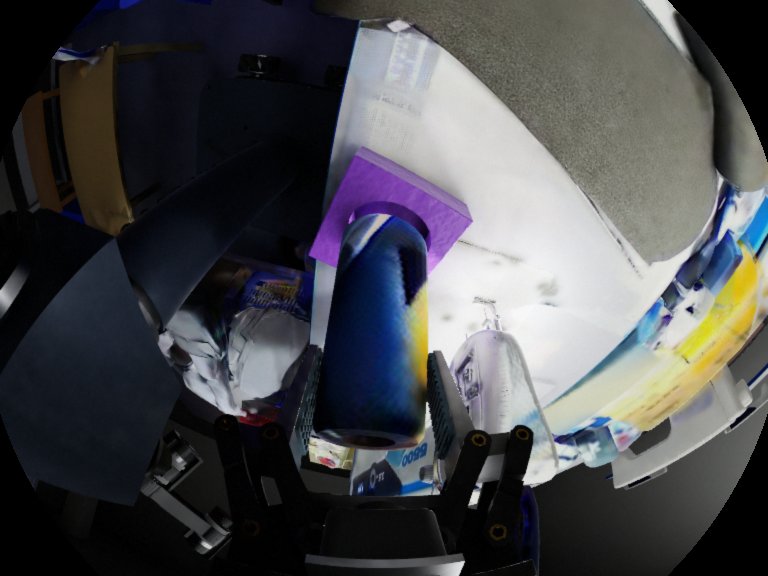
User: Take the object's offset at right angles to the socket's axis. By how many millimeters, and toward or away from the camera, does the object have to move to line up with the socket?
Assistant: 4.5 mm toward the camera.
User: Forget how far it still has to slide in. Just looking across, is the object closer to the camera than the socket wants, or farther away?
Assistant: farther away
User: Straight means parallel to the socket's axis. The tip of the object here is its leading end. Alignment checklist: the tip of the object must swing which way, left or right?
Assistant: right
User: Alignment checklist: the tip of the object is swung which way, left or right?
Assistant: left
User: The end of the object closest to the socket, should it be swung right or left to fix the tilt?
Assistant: It should be swung right.
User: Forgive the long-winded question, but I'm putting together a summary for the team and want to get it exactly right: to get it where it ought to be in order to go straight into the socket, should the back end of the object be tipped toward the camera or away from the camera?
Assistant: Toward
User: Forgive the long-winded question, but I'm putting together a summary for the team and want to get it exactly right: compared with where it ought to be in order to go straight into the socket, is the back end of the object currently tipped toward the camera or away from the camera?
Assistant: Away
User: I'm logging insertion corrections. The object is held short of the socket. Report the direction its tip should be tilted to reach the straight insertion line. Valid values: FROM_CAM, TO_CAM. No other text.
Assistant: FROM_CAM
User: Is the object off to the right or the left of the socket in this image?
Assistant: The left
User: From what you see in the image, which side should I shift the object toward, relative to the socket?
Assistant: The right
